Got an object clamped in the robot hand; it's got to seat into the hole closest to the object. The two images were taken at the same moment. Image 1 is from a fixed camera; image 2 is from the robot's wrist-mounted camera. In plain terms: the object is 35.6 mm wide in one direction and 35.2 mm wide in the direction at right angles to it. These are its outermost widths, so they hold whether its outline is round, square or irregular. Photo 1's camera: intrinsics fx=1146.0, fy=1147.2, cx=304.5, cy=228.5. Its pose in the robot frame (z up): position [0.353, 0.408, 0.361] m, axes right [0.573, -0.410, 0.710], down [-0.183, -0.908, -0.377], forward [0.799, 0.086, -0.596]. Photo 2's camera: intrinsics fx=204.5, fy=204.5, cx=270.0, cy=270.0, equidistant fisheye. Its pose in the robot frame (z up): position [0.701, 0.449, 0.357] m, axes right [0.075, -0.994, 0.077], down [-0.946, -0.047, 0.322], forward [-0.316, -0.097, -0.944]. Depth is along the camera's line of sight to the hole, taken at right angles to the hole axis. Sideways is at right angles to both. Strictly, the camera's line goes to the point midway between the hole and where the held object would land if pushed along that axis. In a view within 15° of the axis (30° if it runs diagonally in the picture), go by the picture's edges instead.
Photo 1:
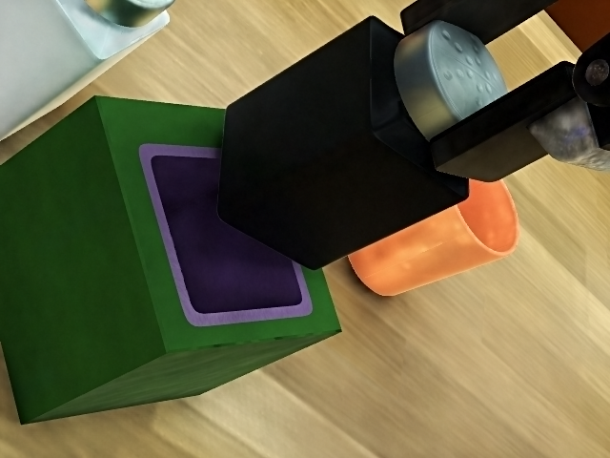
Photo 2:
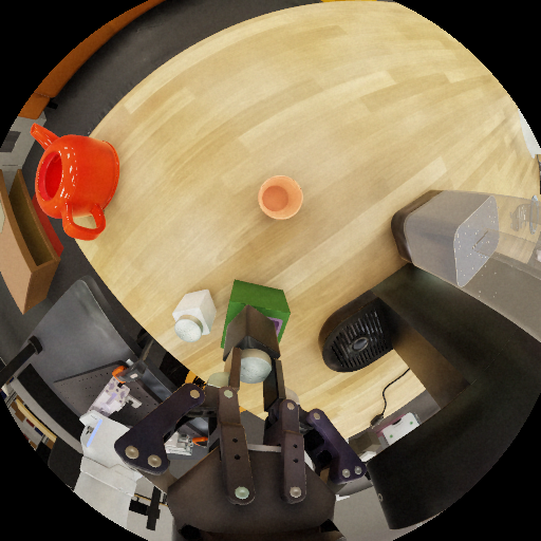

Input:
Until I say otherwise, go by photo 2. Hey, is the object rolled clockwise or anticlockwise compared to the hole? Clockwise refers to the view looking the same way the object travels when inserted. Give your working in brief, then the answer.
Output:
Across its leading end, its midline runs from [236, 314] to [264, 333]
Matched to the hole, that would run from [233, 320] to [267, 327]
So it's rolled about 26° clockwise
Final answer: clockwise
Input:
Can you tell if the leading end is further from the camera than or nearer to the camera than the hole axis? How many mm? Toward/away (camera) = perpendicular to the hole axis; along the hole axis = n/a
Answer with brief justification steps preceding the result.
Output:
Photo 2: leading end at [250, 324], hole at [256, 333]
Photo 1: leading end at [268, 190], hole at [229, 232]
Let g be the gap along the axis, d the offset away from photo 2's camera, and s the offset to the right in photo 2
s ≈ -6.1 mm
In photo 2 it looks -9.4 mm out along the axis: 0.59 g + 0.8 d + 0.02 s = -9.4
In photo 1 it looks 14.0 mm out along the axis: 0.77 g - 0.64 d - 0.06 s = 14.0
Solving: g = 5.0 mm, d = -15.3 mm
Final answer: 15.3 mm nearer
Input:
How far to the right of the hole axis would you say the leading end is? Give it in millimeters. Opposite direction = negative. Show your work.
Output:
Leading end at [250, 324], hole at [256, 333]
Gap along the axis ≈ 5.1 mm
Pushed straight in, it lands at [250, 321]
Its miss has a component of 5.8 px to the left
Scale that way ≈ 0.95 px/mm
Offset = 5.8 / 0.95 = 6.1 mm
Final answer: -6.1
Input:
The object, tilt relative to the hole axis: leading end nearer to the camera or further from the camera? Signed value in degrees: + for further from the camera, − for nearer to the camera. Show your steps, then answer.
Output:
If it were straight, the object would be seen about 34° from end-on
It's seen about 34° from end-on
Its rear end leans 34 - 34 = 0°
Final answer: 0
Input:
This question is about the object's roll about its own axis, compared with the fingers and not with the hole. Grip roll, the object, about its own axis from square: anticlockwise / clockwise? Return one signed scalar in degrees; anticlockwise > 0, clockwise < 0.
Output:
-17
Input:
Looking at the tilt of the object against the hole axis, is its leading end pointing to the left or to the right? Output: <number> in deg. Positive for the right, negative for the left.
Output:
-1
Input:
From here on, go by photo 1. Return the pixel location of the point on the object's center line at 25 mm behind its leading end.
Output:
[339, 150]
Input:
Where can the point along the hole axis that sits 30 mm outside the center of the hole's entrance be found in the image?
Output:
[315, 183]
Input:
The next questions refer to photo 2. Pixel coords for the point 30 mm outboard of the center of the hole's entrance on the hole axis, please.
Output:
[257, 351]
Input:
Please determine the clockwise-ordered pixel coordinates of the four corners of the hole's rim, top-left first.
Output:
[241, 314], [280, 321], [270, 349], [234, 343]
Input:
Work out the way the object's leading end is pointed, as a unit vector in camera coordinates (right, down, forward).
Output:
[-0.09, -0.33, 0.94]
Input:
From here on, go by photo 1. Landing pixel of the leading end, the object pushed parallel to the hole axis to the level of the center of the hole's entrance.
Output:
[254, 197]
